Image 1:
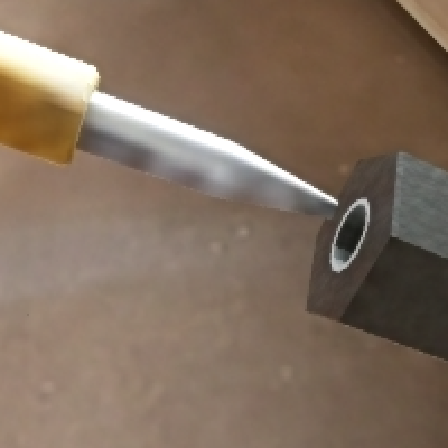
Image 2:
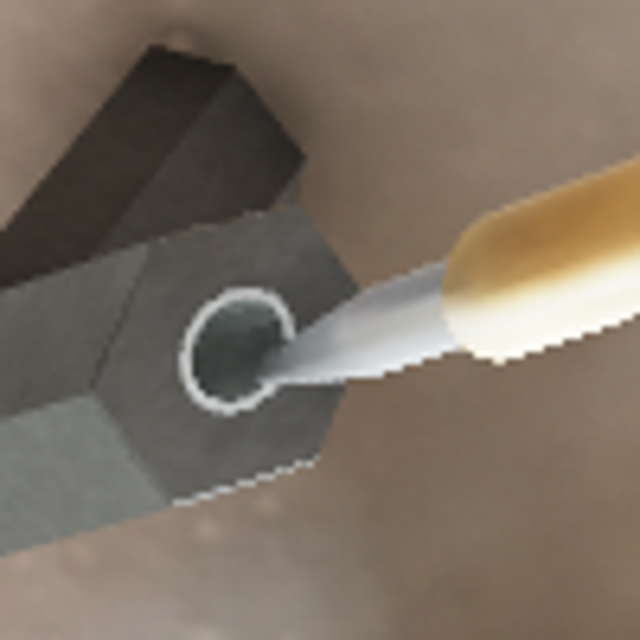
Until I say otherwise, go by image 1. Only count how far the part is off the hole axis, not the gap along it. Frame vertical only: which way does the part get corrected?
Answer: Toward the bottom
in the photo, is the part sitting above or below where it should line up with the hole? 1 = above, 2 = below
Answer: 1
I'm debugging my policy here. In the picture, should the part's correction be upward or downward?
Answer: Downward
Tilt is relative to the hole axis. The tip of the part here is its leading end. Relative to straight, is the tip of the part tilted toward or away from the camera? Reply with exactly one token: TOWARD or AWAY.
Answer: TOWARD
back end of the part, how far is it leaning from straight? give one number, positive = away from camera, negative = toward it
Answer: +4°
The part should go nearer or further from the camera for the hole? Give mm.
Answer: Nearer, 0.9 mm.
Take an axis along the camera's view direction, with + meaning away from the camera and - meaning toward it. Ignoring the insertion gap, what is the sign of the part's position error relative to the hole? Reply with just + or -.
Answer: +
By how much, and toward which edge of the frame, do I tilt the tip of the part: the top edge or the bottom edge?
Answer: 2° toward the bottom edge
